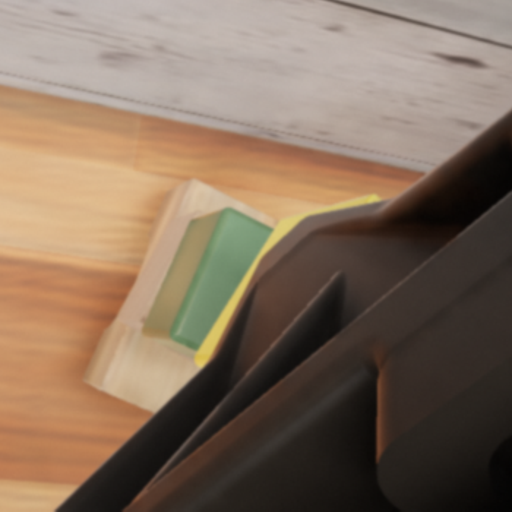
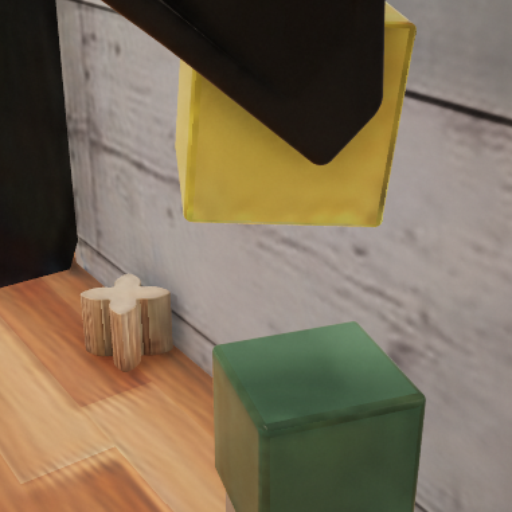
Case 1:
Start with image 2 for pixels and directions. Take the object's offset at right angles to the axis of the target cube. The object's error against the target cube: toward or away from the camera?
Toward

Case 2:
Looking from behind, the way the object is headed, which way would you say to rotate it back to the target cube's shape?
Counterclockwise.

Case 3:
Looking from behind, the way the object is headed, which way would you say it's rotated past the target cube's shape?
Clockwise.

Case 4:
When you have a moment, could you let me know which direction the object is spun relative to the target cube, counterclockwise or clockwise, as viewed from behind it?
Clockwise

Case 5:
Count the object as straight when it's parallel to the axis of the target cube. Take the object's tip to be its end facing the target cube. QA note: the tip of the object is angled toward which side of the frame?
Left

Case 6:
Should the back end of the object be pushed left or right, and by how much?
Left, 5.6°

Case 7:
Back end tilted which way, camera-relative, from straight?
Toward the camera.

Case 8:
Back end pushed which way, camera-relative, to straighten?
Away from the camera.

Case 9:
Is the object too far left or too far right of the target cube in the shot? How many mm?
Left, 7.6 mm

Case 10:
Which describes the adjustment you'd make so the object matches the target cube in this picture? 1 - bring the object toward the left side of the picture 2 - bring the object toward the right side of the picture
2

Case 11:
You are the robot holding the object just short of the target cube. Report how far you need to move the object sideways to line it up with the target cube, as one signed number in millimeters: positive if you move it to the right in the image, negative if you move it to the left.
+7.6 mm
